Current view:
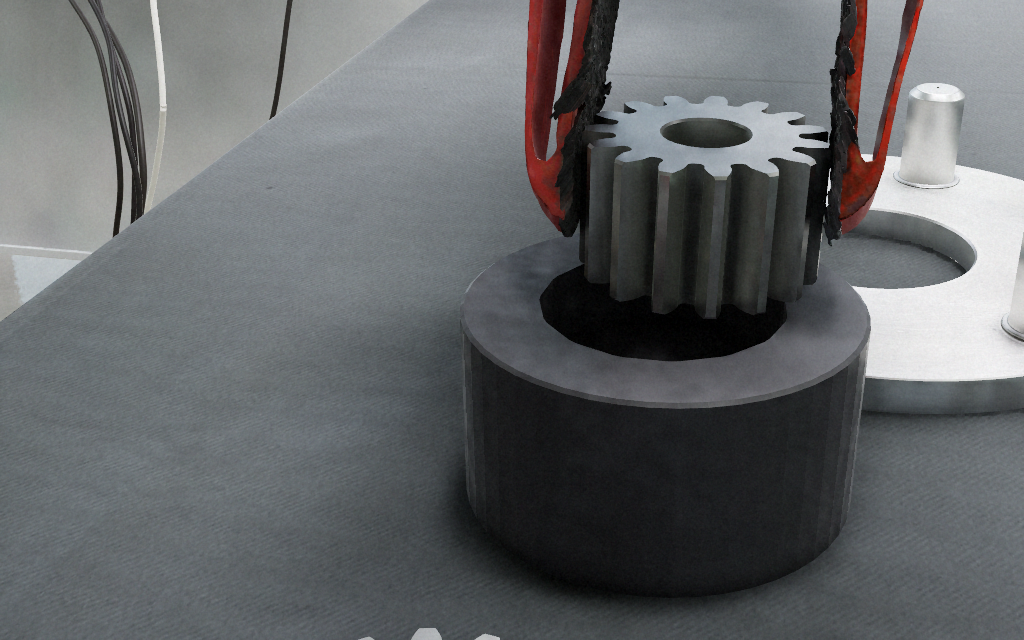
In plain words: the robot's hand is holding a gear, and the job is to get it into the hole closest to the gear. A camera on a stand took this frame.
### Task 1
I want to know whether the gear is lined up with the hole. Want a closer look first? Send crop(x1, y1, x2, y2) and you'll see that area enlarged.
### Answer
crop(480, 0, 1010, 530)
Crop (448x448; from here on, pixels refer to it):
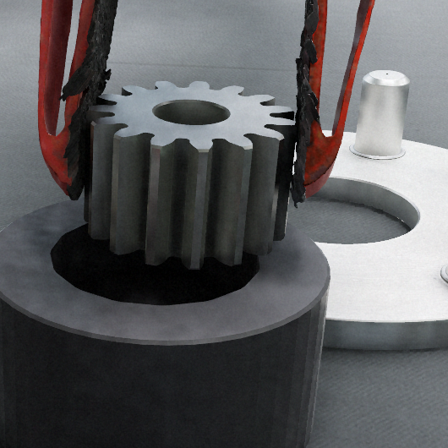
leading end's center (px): x=183, y=224
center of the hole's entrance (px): x=154, y=256
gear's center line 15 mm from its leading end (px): x=187, y=158
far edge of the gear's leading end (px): x=184, y=186
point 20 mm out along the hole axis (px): x=157, y=166
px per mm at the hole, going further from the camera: 2.1
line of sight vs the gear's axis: 65.3°
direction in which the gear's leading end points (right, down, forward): [0.00, 0.89, 0.46]
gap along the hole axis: 3.7 mm
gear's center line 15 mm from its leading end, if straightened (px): x=186, y=158
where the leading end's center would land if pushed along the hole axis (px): x=182, y=240

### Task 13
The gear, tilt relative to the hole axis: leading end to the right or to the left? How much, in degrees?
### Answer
0.9° left

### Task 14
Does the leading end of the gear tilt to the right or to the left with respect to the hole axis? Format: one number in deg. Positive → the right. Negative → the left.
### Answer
-0.9

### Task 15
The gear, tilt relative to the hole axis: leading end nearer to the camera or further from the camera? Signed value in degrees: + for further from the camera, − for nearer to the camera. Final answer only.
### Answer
0.7

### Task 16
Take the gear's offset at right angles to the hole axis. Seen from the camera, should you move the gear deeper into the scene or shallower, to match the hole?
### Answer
Shallower

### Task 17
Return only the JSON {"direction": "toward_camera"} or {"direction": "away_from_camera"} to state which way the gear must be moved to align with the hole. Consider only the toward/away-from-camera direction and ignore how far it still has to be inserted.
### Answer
{"direction": "toward_camera"}
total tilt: 1.2°
